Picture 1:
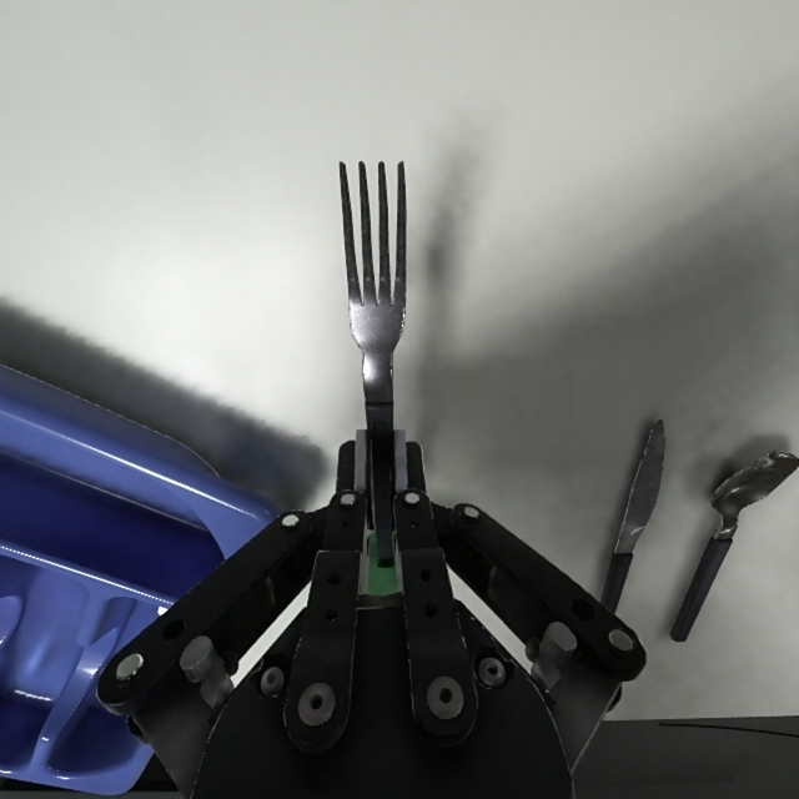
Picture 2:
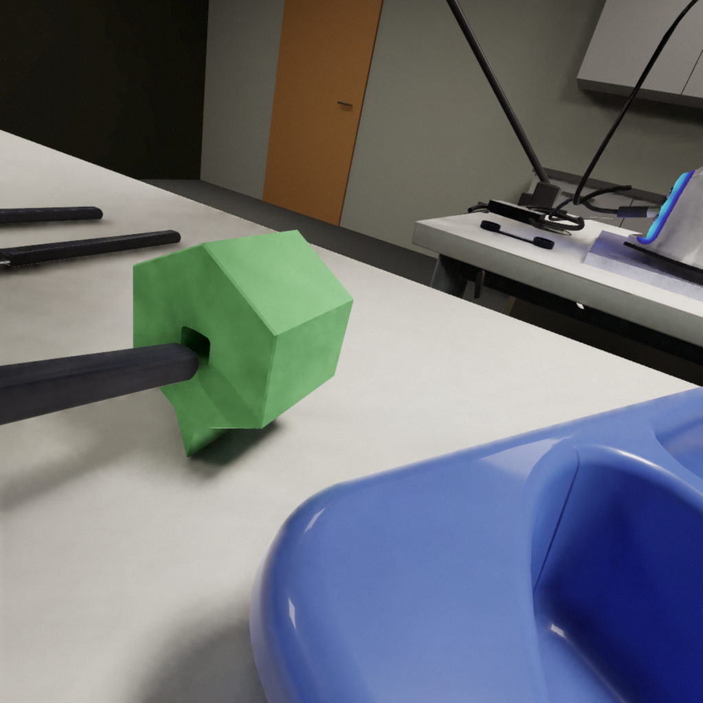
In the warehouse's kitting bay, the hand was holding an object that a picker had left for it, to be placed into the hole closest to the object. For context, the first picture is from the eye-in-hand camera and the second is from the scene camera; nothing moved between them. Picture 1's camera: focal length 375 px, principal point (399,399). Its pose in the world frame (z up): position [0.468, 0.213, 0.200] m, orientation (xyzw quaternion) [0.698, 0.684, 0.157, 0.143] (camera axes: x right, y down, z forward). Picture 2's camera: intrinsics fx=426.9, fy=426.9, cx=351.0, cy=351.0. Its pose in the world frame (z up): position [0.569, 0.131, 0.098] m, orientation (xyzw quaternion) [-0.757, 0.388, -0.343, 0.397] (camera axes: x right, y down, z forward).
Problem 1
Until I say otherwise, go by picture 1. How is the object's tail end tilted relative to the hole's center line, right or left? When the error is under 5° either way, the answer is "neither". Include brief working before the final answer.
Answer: Leading end at (385,554)
50 mm back along its center line: (383,499)
If it were straight, that would be at (382,485)
The difference has a component of 0.3 px right
At about 1.92 px/mm, that's 0.3 / 1.92 = 0.2 mm
Its tail end leans asin(0.2 / 50) = 0° that way
=> neither
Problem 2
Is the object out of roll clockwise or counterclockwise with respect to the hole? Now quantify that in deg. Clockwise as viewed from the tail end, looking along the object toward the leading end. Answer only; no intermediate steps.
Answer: Counterclockwise, 1°
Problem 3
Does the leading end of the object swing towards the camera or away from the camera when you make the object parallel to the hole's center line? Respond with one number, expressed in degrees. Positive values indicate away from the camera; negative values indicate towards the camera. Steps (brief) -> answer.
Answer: Leading end at (385,554)
50 mm back along its center line: (383,499)
If it were straight, that would be at (382,485)
The difference has a component of 12.3 px towards the camera
At about 1.22 px/mm, that's 12.3 / 1.22 = 10.1 mm
Its tail end leans asin(10.1 / 50) = 12° that way, so its leading end points away from the camera
=> -12
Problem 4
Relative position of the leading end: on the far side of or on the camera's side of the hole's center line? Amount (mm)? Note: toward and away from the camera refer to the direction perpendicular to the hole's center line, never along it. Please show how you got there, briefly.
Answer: Picture 1: leading end at (385,554), hole at (385,561)
Picture 2: leading end at (188,359), hole at (195,346)
Let g be the gap along the axis, d the offset away from picture 1's camera, and s the offset to the right in picture 1
s ≈ 0.2 mm
In picture 1 it looks 3.8 mm out along the axis: 0.67 g + 0.74 d = 3.8
In picture 2 it looks 2.7 mm across the axis (down is positive): 0.81 d - 0.58 s = 2.7
Solving: g = 1.8 mm, d = 3.5 mm
=> Far side, 3.5 mm
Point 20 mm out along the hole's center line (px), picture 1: (384,535)
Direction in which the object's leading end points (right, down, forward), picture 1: [0.00, 0.81, 0.59]
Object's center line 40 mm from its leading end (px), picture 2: (19,392)
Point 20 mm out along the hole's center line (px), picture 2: (127,373)
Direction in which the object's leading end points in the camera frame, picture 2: [0.42, -0.13, 0.90]
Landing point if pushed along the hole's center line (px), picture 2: (194,357)
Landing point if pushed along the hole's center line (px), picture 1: (385,556)
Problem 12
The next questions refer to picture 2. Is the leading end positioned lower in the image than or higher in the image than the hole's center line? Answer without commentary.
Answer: Lower
